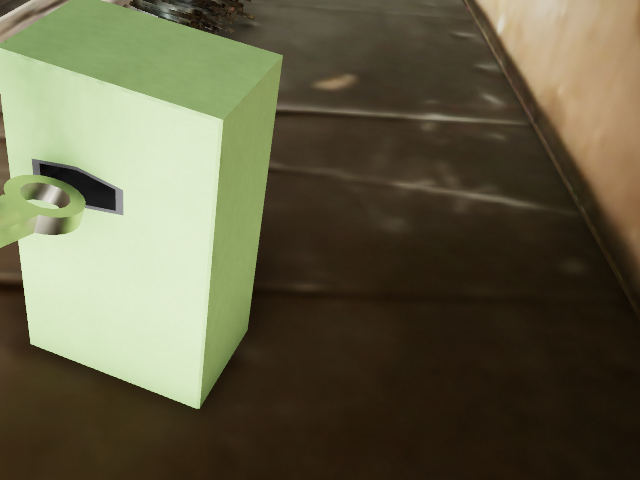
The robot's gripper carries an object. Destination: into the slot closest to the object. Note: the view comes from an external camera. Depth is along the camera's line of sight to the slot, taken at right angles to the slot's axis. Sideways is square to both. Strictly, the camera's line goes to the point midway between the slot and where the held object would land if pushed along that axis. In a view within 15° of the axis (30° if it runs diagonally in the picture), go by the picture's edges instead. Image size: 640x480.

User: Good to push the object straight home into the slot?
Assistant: No. Swing the object's tail end 14° down in the image and 9° away from the camera, pivoting on its leading end. Then guide it straight in.
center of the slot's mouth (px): (77, 187)
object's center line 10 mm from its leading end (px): (38, 206)
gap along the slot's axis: 3.5 mm
